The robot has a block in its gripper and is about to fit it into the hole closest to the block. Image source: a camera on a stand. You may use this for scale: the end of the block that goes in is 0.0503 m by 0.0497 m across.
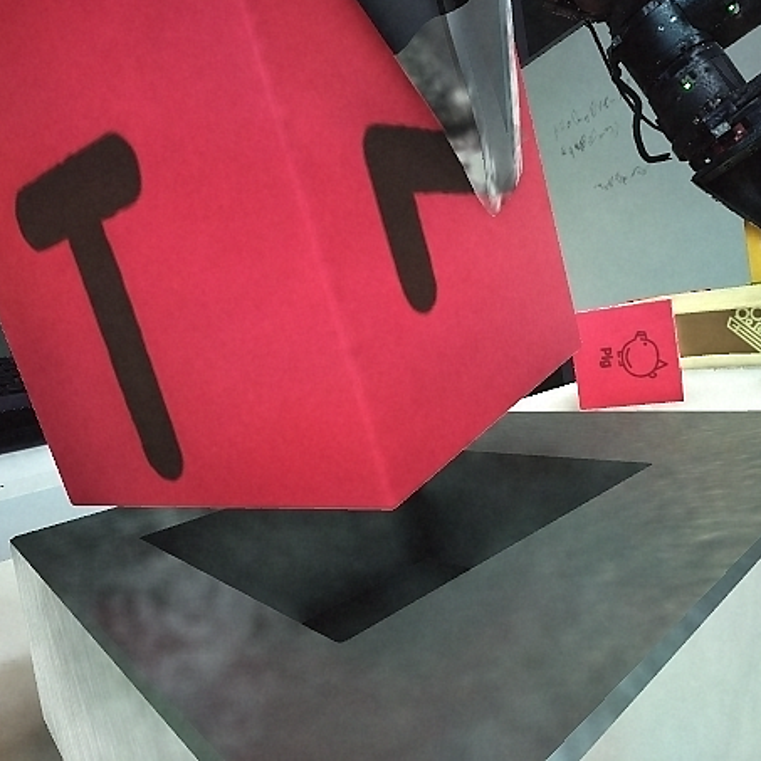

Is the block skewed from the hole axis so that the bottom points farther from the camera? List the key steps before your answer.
Bottom at [350, 420]
50 mm back along its center line: [236, 31]
If it were straight, that would be at [289, 42]
The difference has a component of 20.2 px closer to the camera
At about 4.32 px/mm, that's 20.2 / 4.32 = 4.7 mm
Its upper end leans asin(4.7 / 50) = 5° that way, so its bottom points farther from the camera
Final answer: Yes
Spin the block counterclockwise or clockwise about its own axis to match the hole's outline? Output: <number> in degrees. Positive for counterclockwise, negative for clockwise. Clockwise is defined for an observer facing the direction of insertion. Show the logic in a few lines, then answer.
Across its bottom, its midline runs from [230, 432] to [519, 404]
Matched to the hole, that would run from [264, 417] to [488, 425]
So it's rolled about 15° counterclockwise
Final answer: -15
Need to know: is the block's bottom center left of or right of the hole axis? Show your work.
Bottom at [350, 420], hole at [391, 501]
Gap along the axis ≈ 11.9 mm
Pushed straight in, it lands at [364, 507]
Its miss has a component of 27.7 px left
Scale that way ≈ 7.44 px/mm
Offset = 27.7 / 7.44 = 3.7 mm
Final answer: Left
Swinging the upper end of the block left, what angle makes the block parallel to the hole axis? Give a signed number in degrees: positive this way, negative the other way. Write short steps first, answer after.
Bottom at [350, 420]
50 mm back along its center line: [236, 31]
If it were straight, that would be at [289, 42]
The difference has a component of 48.3 px left
At about 8.2 px/mm, that's 48.3 / 8.2 = 5.9 mm
Its upper end leans asin(5.9 / 50) = 7° that way, so its bottom points right
Final answer: -7
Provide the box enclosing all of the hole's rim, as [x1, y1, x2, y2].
[137, 446, 654, 644]
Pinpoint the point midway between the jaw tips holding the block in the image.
[346, 246]
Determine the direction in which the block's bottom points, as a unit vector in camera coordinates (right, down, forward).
[0.25, 0.96, 0.16]
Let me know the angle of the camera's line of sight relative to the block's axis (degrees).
77
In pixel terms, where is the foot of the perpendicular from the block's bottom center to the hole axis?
[378, 415]
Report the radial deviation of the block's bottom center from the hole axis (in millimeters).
3.7
